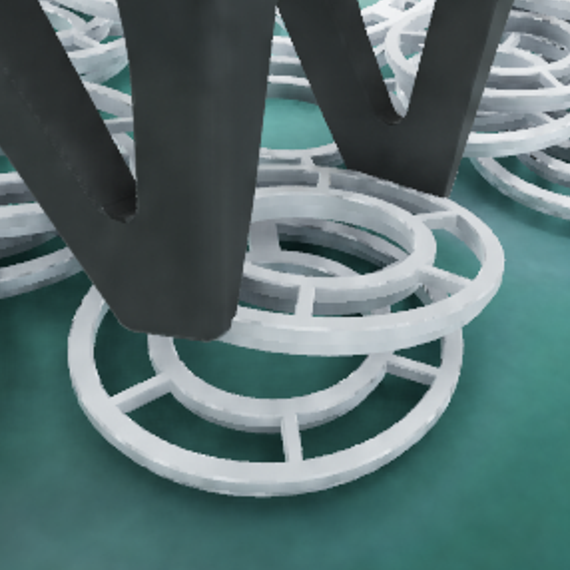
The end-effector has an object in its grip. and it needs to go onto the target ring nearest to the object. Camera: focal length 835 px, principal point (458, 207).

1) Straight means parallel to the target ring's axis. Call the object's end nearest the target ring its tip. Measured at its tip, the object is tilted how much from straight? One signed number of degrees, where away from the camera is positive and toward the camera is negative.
-12°

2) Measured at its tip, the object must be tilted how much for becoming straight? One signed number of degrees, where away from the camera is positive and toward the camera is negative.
+12°

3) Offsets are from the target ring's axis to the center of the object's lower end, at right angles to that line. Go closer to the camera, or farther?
Closer.

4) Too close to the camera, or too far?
Too far.

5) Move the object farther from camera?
No

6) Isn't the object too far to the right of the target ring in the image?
Yes

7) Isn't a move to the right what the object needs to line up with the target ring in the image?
No

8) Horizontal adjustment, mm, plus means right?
-4.5 mm
